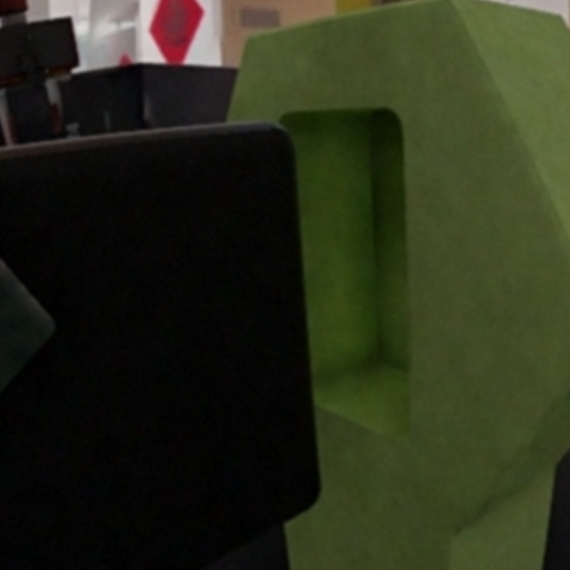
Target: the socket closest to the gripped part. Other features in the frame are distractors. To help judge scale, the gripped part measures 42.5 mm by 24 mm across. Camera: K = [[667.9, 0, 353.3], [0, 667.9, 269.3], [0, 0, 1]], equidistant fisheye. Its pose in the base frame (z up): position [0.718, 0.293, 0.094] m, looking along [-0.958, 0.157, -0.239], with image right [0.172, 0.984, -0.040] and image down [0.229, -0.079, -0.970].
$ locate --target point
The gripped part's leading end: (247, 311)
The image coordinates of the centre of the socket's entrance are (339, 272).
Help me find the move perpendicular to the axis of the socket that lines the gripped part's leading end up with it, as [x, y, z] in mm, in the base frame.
[-4.2, -2.6, 0.2]
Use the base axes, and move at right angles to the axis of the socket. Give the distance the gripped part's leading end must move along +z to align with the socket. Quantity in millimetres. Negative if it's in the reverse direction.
0
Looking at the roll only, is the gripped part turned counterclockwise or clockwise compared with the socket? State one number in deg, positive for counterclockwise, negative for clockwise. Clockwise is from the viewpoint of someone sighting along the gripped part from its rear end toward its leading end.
0.8
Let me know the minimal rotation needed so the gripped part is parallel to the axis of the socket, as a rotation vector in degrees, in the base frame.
[0, 0, -5]
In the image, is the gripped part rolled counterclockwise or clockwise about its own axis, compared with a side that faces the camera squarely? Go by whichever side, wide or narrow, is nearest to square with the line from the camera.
clockwise
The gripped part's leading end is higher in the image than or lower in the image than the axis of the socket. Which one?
lower
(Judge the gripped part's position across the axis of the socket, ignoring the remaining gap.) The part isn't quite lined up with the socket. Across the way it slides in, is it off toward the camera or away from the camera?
toward
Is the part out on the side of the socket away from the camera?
No
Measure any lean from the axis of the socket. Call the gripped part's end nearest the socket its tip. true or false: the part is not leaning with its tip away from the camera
false
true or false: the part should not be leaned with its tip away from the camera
true
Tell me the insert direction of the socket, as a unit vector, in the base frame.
[-0.53, 0.85, 0.00]
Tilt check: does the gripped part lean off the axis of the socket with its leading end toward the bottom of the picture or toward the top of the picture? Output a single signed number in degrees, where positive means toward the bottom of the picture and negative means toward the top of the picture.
-1.7
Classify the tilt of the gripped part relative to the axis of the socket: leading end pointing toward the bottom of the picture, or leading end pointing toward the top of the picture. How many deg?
up, 1.7°
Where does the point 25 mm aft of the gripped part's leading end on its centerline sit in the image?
(44, 373)
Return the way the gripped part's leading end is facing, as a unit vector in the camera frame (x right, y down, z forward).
[0.68, -0.20, 0.70]
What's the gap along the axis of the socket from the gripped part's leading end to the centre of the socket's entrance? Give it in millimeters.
18 mm
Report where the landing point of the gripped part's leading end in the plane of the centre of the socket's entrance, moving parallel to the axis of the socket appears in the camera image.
(364, 280)
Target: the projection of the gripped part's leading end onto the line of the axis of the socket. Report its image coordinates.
(225, 301)
